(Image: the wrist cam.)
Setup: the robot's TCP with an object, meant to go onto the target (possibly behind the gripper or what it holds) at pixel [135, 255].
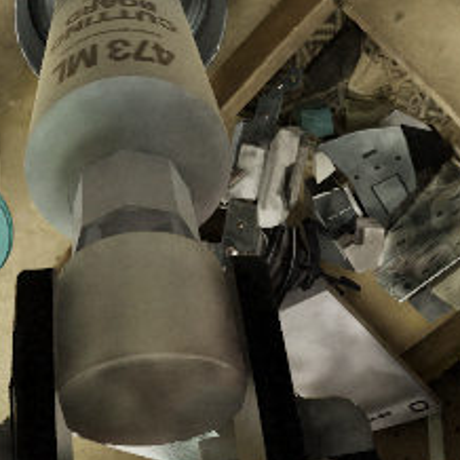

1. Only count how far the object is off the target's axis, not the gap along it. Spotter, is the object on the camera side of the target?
Yes

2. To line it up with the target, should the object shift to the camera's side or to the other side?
the other side

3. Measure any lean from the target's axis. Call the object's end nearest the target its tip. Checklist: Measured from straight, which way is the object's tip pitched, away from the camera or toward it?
The tip is pitched 5° toward the camera.

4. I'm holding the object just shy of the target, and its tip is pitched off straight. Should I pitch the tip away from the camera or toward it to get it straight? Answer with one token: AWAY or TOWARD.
AWAY

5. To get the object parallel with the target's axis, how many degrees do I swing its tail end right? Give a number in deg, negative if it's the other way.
0
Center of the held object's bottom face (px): [140, 289]
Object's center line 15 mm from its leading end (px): [147, 356]
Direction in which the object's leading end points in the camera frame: [-0.13, -0.74, 0.67]
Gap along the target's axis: 11.2 mm
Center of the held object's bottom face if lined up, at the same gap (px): [139, 295]
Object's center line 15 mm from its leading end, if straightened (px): [146, 352]
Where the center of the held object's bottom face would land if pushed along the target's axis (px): [136, 249]
